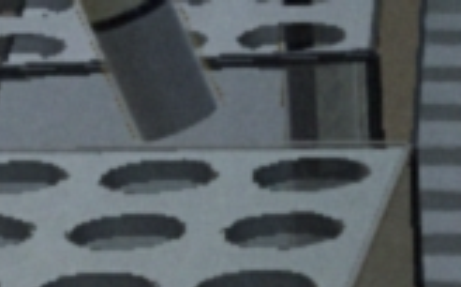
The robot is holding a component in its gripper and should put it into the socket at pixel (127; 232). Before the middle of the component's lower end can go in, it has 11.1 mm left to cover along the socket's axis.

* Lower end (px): (180, 123)
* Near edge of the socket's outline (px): (128, 249)
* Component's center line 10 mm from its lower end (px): (139, 31)
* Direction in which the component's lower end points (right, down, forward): [0.41, 0.88, 0.26]
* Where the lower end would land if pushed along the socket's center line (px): (186, 232)
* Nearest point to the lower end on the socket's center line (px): (121, 124)
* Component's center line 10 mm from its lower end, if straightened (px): (174, 23)
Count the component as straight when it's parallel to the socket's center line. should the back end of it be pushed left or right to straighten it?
right
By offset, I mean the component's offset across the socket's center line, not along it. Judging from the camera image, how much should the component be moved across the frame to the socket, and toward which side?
5.8 mm toward the left
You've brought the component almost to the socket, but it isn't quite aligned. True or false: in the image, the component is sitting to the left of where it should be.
False
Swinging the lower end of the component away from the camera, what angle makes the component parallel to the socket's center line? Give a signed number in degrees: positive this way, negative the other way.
+2.6
